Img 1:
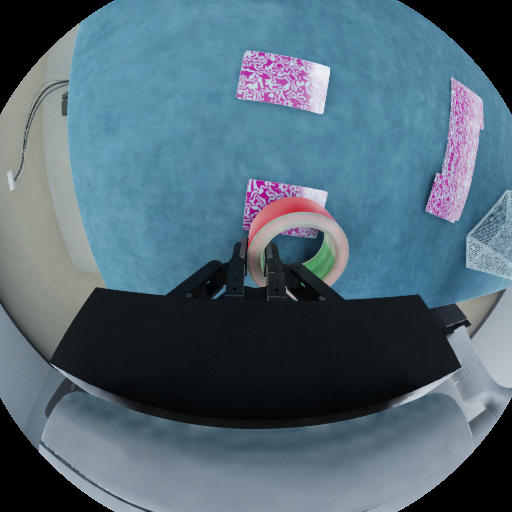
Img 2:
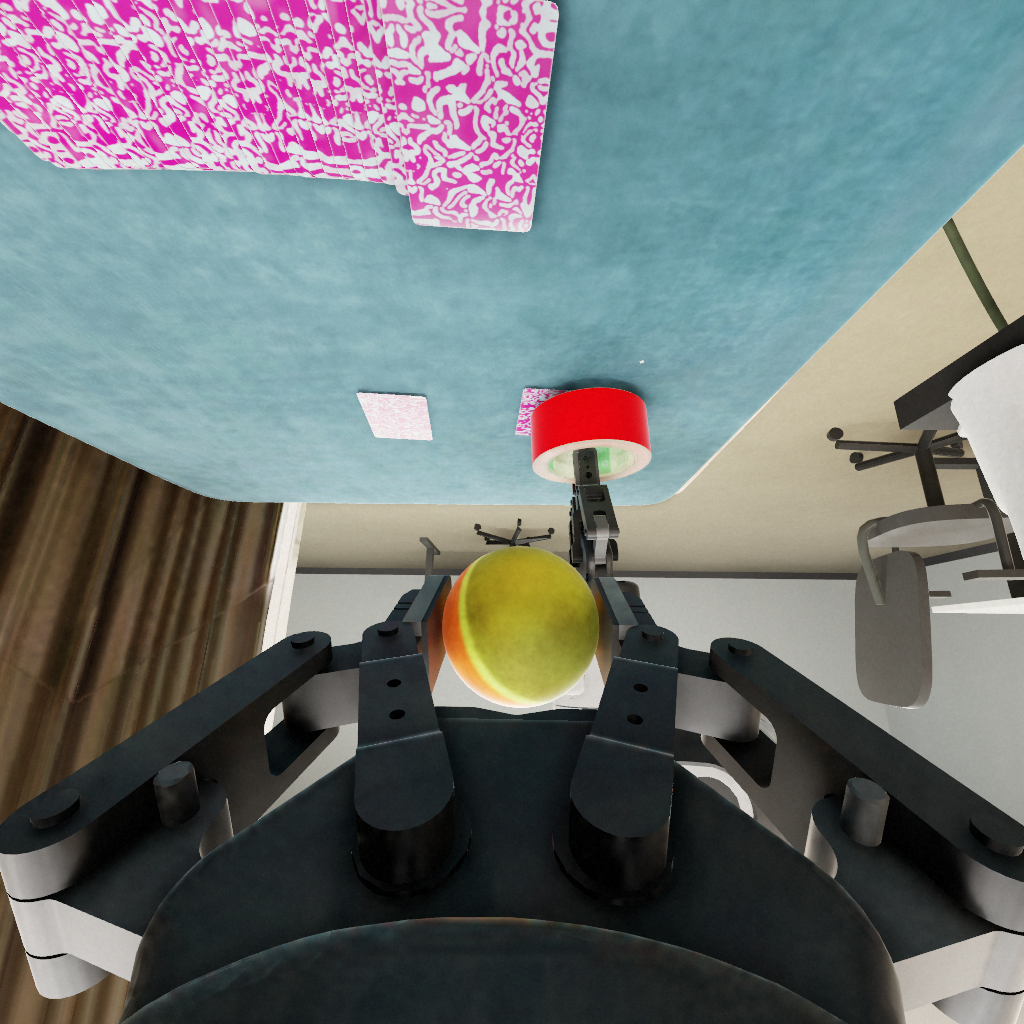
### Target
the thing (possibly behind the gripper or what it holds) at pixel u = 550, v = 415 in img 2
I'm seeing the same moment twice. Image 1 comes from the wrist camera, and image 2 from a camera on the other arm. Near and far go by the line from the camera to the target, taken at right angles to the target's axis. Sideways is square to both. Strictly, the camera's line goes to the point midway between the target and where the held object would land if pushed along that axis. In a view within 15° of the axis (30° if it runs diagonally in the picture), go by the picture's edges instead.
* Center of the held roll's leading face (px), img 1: (292, 239)
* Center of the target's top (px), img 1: (285, 210)
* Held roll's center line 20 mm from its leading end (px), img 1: (295, 248)
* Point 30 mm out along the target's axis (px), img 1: (289, 220)
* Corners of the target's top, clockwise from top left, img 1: (247, 179), (328, 192), (316, 238), (242, 229)
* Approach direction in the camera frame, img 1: [-0.01, -0.51, 0.86]
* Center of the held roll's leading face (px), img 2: (587, 416)
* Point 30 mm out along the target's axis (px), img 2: (551, 445)
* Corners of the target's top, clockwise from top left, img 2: (523, 388), (592, 391), (572, 437), (515, 435)
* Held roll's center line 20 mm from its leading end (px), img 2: (588, 437)
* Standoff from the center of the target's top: 7.0 mm
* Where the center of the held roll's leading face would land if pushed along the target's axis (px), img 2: (587, 409)
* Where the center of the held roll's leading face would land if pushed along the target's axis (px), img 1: (291, 236)

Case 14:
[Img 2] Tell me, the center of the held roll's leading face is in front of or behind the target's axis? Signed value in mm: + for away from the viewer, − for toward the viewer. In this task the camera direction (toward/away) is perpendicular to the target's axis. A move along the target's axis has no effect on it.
-7.5

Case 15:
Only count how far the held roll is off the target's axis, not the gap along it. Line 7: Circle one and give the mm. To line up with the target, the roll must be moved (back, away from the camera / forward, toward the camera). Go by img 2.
Back, away from the camera, 7.5 mm

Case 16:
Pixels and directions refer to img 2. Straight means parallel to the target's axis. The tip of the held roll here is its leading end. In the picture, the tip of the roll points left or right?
left

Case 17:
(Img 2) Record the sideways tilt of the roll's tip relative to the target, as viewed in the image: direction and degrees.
Left, 2°
